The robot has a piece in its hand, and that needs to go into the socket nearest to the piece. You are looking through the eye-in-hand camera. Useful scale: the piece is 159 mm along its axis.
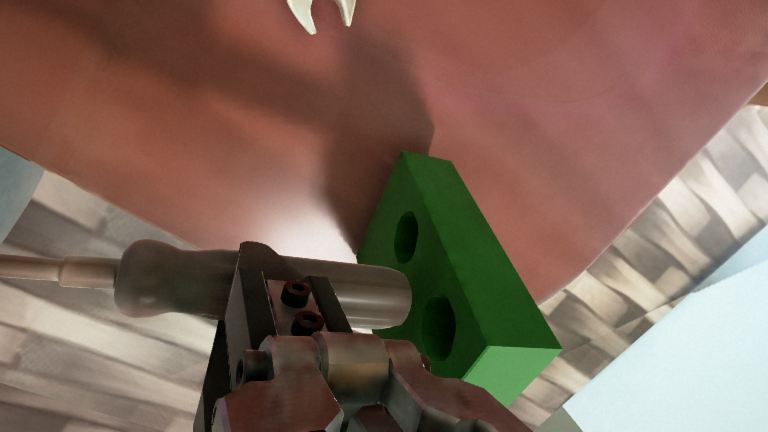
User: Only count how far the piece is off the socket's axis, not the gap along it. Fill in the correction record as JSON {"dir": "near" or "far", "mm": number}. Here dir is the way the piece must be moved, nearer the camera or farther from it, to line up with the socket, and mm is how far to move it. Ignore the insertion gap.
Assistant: {"dir": "near", "mm": 10.4}
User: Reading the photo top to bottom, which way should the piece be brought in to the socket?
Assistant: Toward the bottom
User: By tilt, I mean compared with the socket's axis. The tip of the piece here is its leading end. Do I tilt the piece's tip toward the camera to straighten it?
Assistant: Yes.
